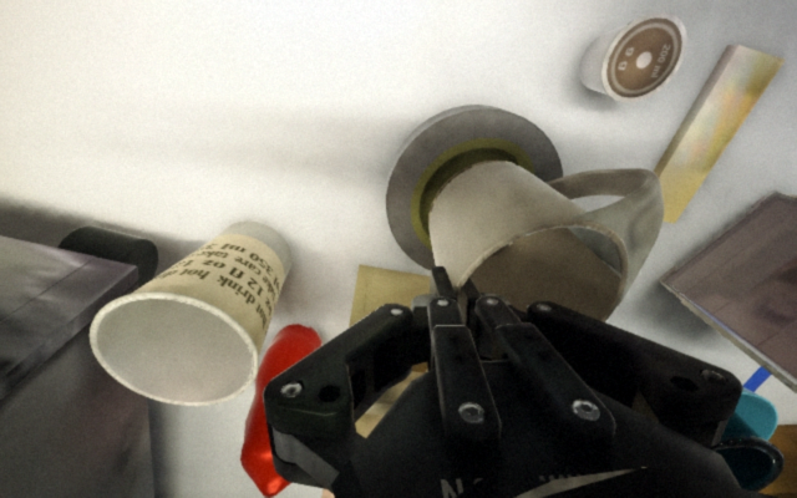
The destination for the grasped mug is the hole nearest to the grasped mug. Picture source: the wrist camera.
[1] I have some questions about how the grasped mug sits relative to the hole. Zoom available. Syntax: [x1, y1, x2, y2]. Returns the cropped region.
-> [310, 30, 590, 310]
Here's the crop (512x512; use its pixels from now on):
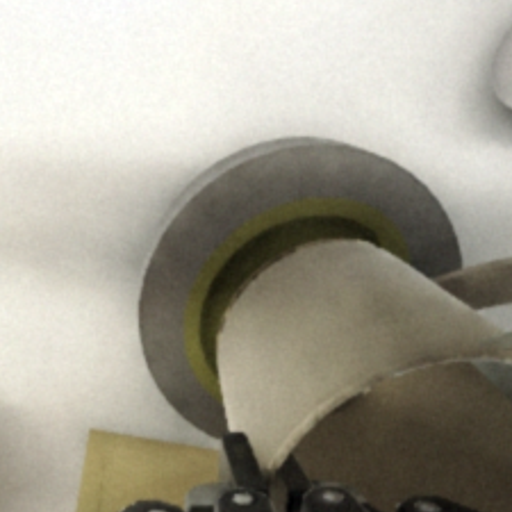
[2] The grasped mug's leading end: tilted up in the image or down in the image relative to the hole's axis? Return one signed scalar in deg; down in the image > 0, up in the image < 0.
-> -1
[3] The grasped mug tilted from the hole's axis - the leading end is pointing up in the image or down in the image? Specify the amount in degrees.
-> 1° up
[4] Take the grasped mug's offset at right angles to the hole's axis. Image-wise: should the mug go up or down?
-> Up
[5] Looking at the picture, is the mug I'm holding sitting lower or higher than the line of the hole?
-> lower
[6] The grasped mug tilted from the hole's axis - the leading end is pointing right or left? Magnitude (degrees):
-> 1° left
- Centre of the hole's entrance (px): [300, 318]
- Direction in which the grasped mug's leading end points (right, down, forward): [-0.04, -0.51, 0.86]
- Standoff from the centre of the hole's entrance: 9.2 mm
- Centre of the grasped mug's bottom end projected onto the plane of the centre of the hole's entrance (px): [309, 329]
